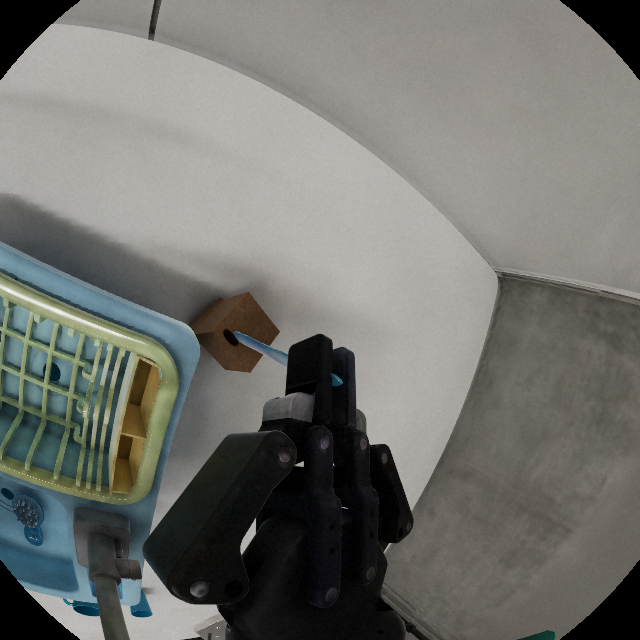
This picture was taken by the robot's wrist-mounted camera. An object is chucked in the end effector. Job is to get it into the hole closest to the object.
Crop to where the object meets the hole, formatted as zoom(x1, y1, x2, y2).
zoom(180, 280, 290, 390)
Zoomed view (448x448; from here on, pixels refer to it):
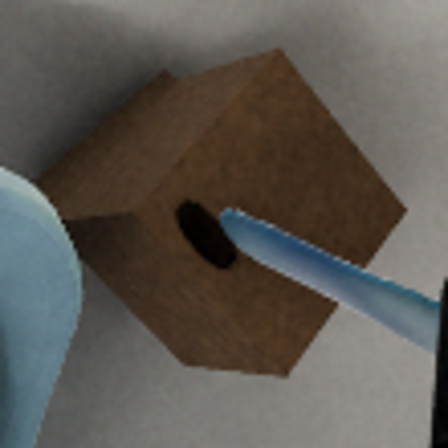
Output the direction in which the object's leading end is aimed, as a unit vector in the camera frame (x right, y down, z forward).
[-0.66, -0.15, 0.74]
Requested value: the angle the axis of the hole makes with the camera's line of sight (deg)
29
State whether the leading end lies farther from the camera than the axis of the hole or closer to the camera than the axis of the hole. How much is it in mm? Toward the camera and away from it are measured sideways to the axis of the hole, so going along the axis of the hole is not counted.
7.0 mm closer
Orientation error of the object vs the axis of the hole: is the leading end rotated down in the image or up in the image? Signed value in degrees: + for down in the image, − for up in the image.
-14
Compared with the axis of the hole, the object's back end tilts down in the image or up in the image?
down
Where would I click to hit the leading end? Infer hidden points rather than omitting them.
(228, 226)
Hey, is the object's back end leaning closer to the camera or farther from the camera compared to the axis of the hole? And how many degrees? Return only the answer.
7° closer
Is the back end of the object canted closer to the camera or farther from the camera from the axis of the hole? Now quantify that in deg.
7° closer
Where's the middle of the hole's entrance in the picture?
(206, 235)
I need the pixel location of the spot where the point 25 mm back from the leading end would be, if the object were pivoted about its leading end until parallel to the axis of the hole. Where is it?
(310, 219)
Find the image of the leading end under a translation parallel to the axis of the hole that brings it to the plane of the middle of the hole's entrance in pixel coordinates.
(173, 231)
